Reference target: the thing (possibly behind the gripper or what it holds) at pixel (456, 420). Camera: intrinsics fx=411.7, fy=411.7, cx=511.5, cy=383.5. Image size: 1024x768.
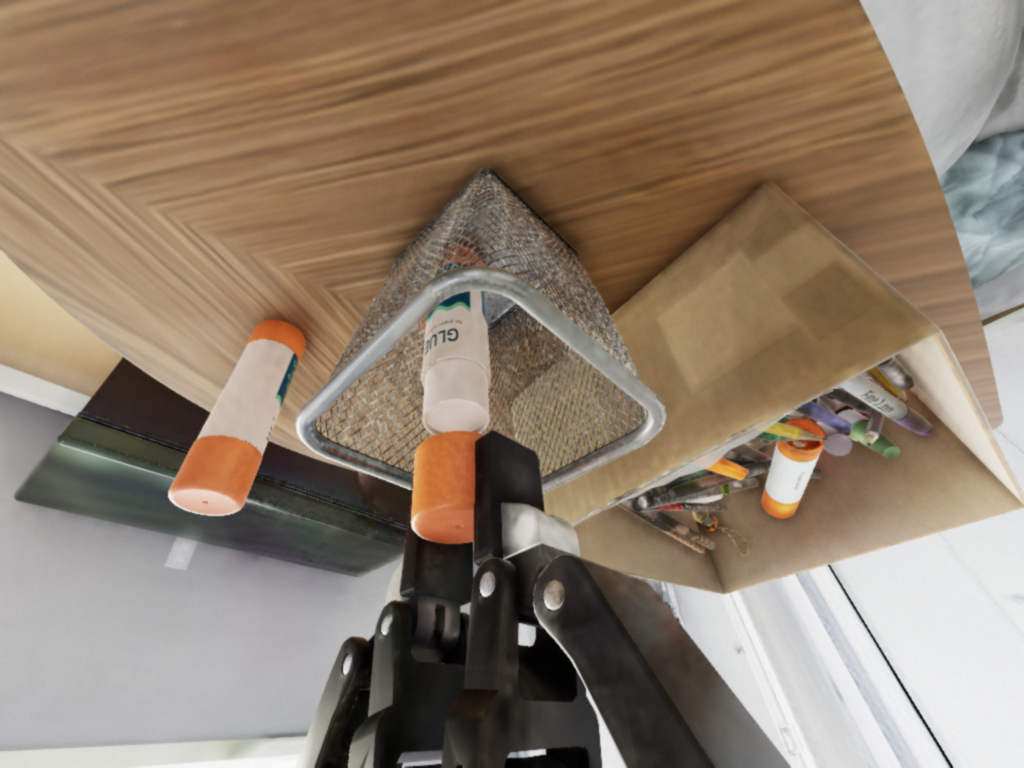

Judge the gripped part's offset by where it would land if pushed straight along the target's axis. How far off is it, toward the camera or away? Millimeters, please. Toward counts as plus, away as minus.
+2.2 mm

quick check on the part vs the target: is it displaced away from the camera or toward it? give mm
toward the camera, 2.2 mm

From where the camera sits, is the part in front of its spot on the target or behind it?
in front

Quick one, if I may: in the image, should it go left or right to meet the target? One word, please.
left
